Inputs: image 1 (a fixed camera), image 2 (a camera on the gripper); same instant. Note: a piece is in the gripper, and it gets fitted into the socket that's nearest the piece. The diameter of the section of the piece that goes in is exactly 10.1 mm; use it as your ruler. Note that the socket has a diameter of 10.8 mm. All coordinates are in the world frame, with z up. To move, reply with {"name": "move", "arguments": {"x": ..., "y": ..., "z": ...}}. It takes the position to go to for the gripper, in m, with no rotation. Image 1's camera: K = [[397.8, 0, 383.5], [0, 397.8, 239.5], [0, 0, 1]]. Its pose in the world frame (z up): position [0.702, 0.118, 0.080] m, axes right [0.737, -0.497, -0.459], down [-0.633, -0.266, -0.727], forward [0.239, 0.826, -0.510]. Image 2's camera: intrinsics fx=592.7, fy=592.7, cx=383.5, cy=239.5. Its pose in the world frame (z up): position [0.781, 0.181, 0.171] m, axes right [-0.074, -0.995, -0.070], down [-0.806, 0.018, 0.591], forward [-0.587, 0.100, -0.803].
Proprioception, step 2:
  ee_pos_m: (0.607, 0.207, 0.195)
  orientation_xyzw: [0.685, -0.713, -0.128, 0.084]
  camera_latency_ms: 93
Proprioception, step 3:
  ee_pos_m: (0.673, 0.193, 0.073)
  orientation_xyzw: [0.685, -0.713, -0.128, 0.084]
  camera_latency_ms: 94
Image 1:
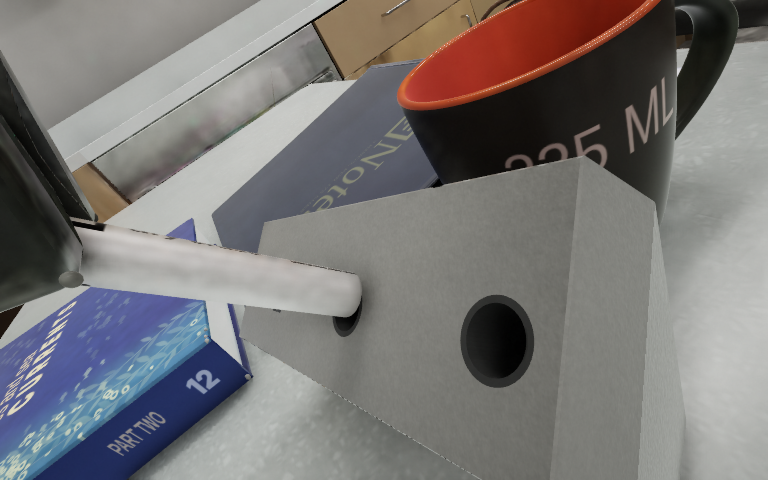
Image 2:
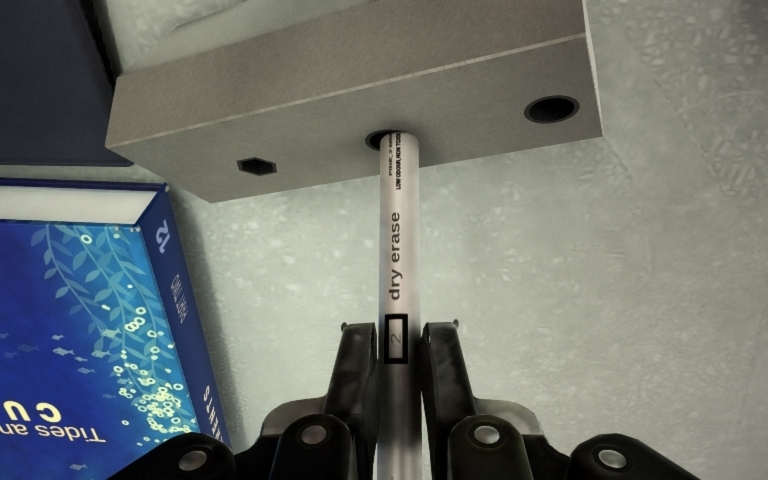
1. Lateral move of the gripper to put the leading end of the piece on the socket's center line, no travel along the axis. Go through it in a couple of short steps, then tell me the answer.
Now at (0.673, 0.193, 0.073)
Move by (-0.004, 0.003, -0.002)
x: 0.673 - 0.004 = 0.669
y: 0.193 + 0.003 = 0.196
z: 0.073 - 0.002 = 0.071
Answer: {"name": "move", "arguments": {"x": 0.669, "y": 0.196, "z": 0.071}}
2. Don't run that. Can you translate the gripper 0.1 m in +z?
{"name": "move", "arguments": {"x": 0.673, "y": 0.193, "z": 0.173}}
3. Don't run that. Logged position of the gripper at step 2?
(0.607, 0.207, 0.195)
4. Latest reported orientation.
[0.685, -0.713, -0.128, 0.084]
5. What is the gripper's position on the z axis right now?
0.073
